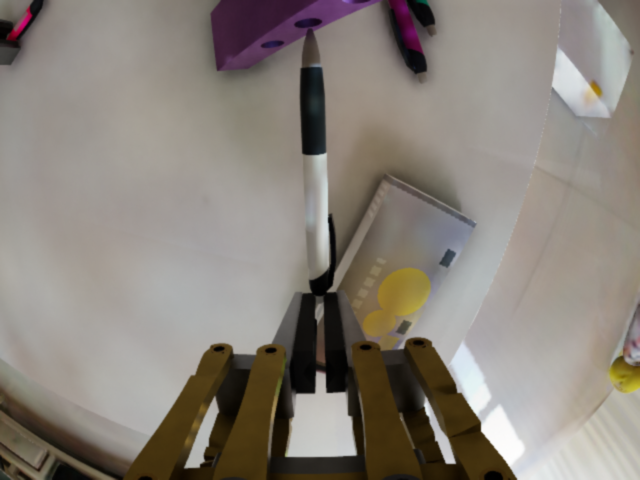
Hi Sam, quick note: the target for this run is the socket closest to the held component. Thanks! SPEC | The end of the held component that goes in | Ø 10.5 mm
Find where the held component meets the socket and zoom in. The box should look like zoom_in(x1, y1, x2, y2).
zoom_in(240, 0, 390, 150)
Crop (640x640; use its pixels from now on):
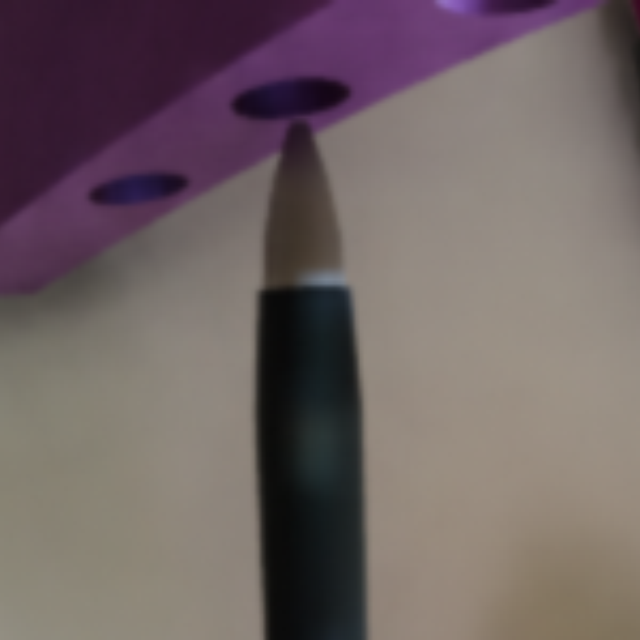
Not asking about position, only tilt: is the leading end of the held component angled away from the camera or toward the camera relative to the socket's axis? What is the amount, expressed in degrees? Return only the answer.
toward, 7.9°
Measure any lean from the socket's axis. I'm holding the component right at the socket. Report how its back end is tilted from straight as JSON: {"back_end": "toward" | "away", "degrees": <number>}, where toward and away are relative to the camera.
{"back_end": "away", "degrees": 7.9}
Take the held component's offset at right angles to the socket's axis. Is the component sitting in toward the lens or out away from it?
in
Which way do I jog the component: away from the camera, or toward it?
away
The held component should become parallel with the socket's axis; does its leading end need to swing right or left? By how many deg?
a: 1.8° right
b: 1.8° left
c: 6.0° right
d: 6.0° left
d
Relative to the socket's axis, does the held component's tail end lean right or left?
left
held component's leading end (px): (298, 121)
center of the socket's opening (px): (290, 99)
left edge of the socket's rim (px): (230, 108)
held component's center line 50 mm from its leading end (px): (315, 603)
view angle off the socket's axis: 69.9°
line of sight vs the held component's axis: 78.9°
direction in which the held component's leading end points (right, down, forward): [-0.03, -0.88, -0.48]
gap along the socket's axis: 3.7 mm
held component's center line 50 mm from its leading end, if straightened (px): (367, 607)
